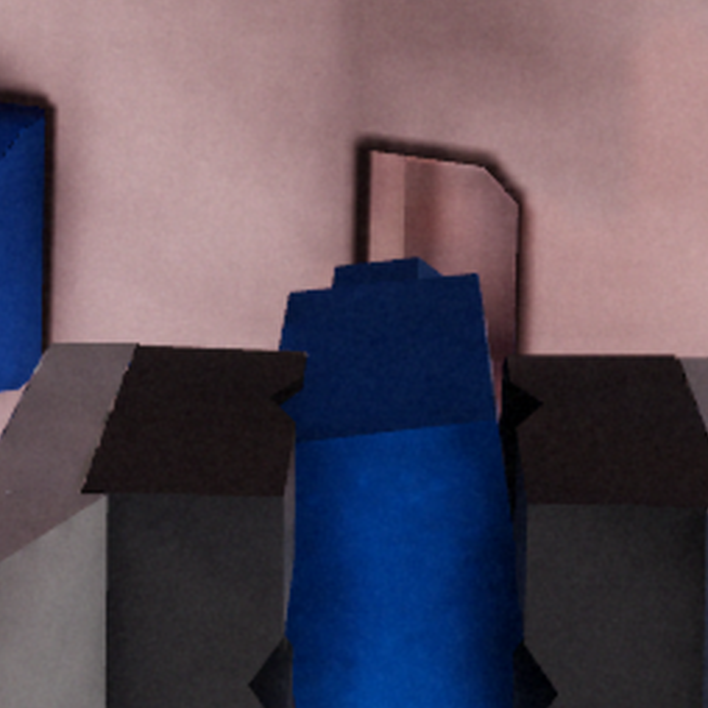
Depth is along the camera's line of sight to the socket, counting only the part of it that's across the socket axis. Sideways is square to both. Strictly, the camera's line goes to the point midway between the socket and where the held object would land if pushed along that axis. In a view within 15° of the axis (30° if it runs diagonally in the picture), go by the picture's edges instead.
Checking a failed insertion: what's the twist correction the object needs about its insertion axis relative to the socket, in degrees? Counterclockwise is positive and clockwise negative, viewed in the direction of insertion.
-9°
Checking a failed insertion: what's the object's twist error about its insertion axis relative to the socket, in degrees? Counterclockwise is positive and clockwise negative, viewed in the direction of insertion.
9°
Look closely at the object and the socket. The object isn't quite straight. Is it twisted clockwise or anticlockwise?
anticlockwise
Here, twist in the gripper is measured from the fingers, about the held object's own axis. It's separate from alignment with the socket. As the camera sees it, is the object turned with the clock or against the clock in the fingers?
against
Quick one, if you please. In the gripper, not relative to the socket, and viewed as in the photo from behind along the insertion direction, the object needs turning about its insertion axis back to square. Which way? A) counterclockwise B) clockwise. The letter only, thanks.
B
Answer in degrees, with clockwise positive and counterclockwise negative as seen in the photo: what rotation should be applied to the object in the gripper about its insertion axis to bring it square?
+8°
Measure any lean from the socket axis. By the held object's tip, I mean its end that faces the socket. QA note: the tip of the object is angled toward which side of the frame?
Left
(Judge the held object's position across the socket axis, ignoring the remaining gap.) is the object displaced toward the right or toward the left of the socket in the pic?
toward the right
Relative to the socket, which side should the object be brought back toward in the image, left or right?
Left
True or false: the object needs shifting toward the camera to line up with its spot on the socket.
True
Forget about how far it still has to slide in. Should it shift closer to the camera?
Yes
